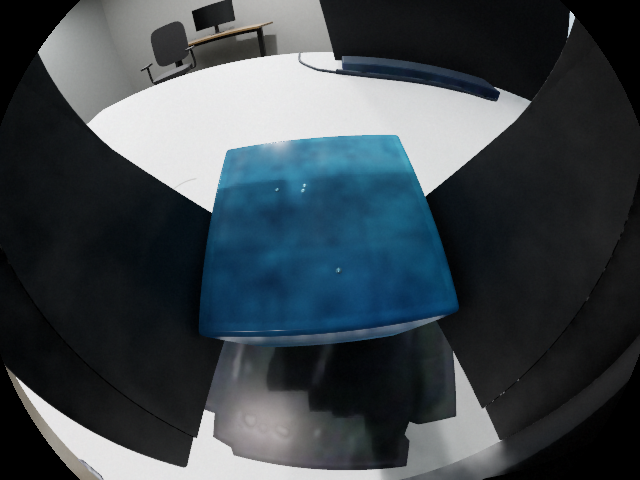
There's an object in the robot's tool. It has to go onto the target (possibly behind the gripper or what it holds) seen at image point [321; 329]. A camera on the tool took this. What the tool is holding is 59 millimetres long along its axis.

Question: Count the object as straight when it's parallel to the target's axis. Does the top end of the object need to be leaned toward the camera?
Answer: No
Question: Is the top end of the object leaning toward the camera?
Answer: Yes
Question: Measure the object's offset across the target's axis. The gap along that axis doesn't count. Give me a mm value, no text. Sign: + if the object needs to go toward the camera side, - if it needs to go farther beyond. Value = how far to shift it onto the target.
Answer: 18.3
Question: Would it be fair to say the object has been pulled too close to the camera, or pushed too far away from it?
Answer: pushed
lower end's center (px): (324, 281)
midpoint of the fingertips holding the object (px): (319, 239)
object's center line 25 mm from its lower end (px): (323, 261)
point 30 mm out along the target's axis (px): (318, 314)
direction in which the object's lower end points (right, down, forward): [0.04, 0.46, 0.89]
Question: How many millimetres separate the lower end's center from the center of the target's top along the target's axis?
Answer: Can't tell exactly when looking along the axis: probably 15 to 28 mm. A look from the side would help.
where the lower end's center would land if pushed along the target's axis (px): (325, 295)
